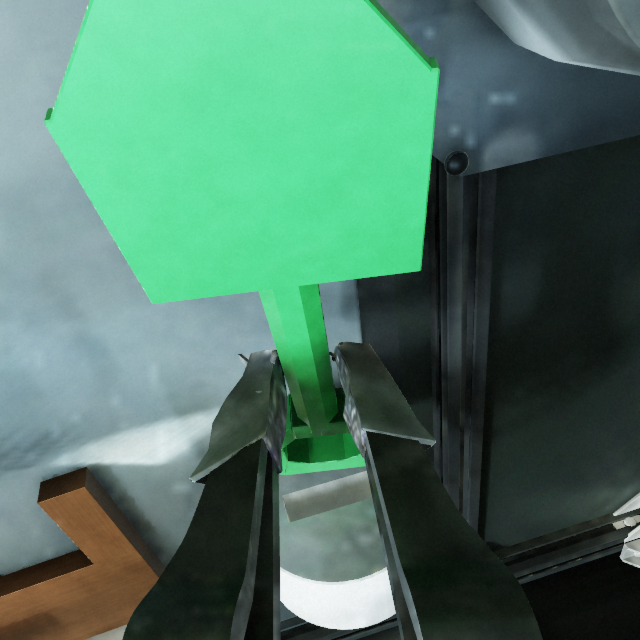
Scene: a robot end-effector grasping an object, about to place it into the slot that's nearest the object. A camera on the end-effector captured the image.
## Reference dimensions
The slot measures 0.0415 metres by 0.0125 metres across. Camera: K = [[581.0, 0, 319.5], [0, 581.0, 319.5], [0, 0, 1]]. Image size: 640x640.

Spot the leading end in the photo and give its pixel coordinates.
[328, 455]
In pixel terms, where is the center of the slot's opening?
[336, 493]
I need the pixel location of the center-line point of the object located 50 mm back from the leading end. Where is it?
[314, 396]
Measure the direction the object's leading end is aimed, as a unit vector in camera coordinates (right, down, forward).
[0.09, 0.53, 0.84]
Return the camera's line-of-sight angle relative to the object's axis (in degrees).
20°
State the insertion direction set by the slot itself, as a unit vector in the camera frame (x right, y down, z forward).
[0.13, 0.77, 0.62]
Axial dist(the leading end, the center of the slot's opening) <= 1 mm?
No
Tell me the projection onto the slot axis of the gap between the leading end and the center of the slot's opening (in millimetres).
26.1 mm
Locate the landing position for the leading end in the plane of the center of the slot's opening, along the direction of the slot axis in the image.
[336, 497]
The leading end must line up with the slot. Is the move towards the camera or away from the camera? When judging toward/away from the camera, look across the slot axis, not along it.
Away
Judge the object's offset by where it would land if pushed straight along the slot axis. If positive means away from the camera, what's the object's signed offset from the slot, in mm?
-1.8 mm
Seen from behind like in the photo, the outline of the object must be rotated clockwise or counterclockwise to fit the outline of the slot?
counterclockwise
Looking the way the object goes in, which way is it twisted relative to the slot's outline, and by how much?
Clockwise, 11°
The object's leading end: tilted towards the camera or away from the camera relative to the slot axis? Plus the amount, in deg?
Away, 19°
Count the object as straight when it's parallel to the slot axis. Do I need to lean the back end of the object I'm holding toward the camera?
No.
